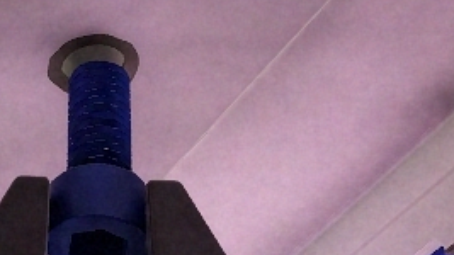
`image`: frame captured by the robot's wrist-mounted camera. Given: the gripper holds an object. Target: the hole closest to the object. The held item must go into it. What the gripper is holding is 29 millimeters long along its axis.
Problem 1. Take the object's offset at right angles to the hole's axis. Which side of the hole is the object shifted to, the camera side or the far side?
The camera side, 1.7 mm.
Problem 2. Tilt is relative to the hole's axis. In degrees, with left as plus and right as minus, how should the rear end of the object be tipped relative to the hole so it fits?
-8.5°
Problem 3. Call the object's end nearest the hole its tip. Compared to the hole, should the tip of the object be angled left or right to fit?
Left.
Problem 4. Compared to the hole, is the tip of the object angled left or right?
Right.
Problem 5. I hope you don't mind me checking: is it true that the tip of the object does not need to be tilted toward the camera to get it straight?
No
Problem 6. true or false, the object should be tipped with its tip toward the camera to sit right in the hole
true
